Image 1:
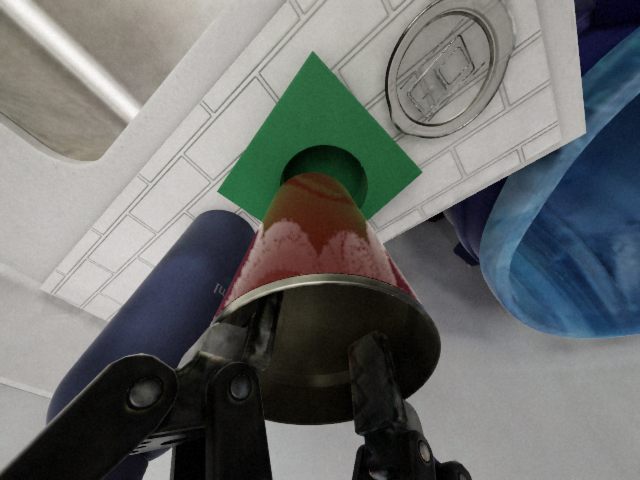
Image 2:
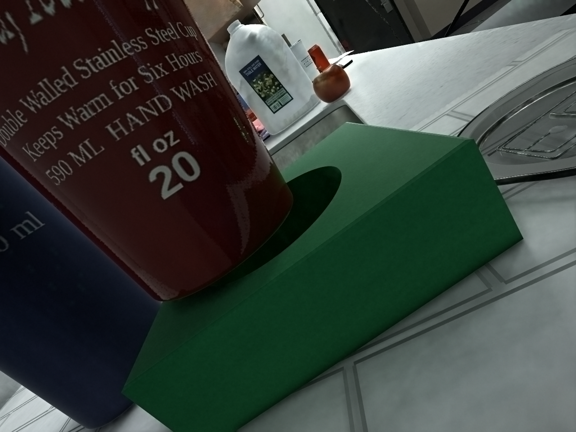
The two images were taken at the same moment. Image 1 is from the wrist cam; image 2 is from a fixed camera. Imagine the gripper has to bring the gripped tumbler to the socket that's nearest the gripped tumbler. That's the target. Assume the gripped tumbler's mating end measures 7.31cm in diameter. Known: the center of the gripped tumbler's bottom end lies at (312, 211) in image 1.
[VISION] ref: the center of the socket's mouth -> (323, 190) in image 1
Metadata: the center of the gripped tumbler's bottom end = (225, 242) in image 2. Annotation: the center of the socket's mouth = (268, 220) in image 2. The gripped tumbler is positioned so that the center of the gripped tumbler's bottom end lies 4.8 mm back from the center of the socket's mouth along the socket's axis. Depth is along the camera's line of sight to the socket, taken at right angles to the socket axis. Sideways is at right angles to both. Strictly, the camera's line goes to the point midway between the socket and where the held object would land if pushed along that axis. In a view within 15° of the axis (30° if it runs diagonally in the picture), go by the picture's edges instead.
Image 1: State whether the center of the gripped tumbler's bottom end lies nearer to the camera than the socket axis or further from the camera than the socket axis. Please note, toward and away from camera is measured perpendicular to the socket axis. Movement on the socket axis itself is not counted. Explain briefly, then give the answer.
Image 1: leading end at (312, 211), socket at (323, 190)
Image 2: leading end at (225, 242), socket at (268, 220)
Let g be the gap along the axis, d the offset away from image 1's camera, and s the offset to the right in image 1
s ≈ -9.7 mm
In image 1 it looks 17.2 mm out along the axis: 0.4 g + 0.91 d + 0.05 s = 17.2
In image 2 it looks 4.4 mm out along the axis: 0.96 g - 0.15 d - 0.25 s = 4.4
Solving: g = 4.8 mm, d = 17.3 mm
Final answer: Further
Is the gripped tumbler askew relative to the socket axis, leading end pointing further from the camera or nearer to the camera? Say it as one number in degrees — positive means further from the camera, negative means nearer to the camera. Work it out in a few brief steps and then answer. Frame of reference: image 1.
If it were straight, the gripped tumbler would be seen about 28° from end-on
It's seen about 24° from end-on
Its back end leans 28 - 24 = 4° nearer to the camera, so its leading end points further from the camera
Final answer: 4
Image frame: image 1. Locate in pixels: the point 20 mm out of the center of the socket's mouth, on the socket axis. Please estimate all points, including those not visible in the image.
(324, 201)
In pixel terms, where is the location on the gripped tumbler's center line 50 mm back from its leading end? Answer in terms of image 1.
(314, 241)
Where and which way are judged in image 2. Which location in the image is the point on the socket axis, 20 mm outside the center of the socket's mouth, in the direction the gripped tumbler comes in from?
(238, 184)
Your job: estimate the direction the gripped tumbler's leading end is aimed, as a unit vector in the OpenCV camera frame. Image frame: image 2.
[0.53, 0.79, 0.31]
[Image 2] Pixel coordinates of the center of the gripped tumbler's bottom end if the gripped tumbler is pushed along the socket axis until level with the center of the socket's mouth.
(232, 250)
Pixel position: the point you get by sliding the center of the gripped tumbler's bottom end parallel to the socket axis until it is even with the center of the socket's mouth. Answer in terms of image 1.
(312, 208)
